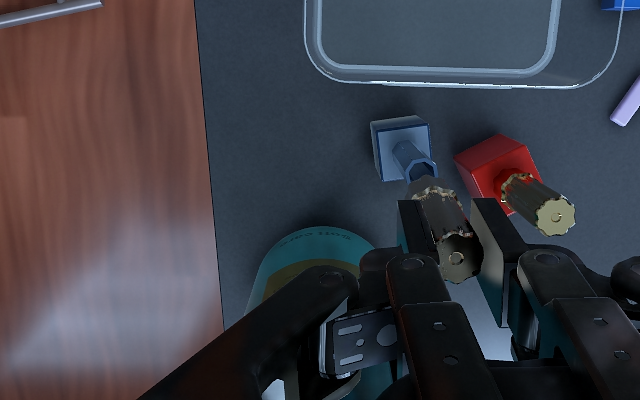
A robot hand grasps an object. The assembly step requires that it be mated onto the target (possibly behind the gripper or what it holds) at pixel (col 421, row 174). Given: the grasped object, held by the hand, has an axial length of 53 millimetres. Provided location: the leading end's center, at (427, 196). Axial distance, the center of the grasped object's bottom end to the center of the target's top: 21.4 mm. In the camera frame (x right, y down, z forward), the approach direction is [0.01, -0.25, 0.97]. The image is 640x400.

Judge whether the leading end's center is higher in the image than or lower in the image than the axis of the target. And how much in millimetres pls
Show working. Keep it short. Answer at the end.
Leading end at (427, 196), target at (421, 174)
Gap along the axis ≈ 21.4 mm
Pushed straight on, it lands at (418, 183)
Its miss has a component of 9.4 px down in the image
Scale that way ≈ 2.47 px/mm
Offset = 9.4 / 2.47 = 3.8 mm
Answer: 3.8 mm lower

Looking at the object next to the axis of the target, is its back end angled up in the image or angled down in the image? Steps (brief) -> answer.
Leading end at (427, 196)
50 mm back along its center line: (454, 253)
If it were straight, that would be at (458, 240)
The difference has a component of 13.5 px down in the image
At about 3.43 px/mm, that's 13.5 / 3.43 = 3.9 mm
Its back end leans asin(3.9 / 50) = 4° that way, so its leading end points up in the image
Answer: Down

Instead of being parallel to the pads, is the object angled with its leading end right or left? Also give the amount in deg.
0 degrees
